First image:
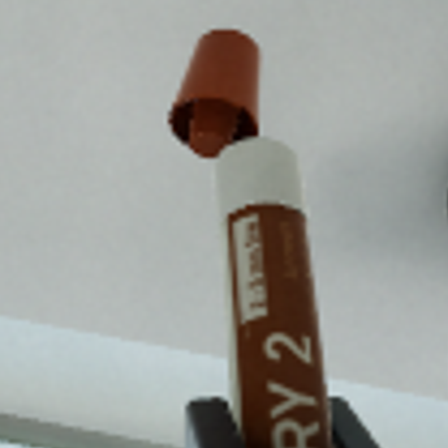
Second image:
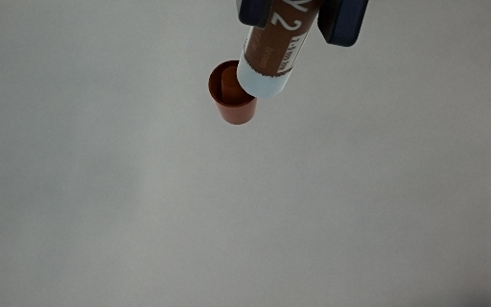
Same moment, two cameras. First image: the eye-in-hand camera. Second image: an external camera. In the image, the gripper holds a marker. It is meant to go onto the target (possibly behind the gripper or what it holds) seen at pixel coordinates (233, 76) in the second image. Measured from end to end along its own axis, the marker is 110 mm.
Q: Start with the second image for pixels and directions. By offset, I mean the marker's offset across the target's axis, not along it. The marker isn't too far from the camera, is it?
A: No, it isn't.

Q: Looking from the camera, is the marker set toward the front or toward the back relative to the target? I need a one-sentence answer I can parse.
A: It is set toward the front.

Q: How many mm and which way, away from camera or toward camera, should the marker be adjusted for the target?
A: 2 mm away from the camera.

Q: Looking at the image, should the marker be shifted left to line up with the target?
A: Yes

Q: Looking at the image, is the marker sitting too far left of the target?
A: No

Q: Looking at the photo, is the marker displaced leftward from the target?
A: No

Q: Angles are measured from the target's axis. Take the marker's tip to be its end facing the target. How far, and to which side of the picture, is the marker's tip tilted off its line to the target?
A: 12° to the left

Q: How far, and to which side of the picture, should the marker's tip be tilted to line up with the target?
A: 12° to the right

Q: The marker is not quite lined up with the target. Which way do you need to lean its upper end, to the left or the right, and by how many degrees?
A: To the left, 12°
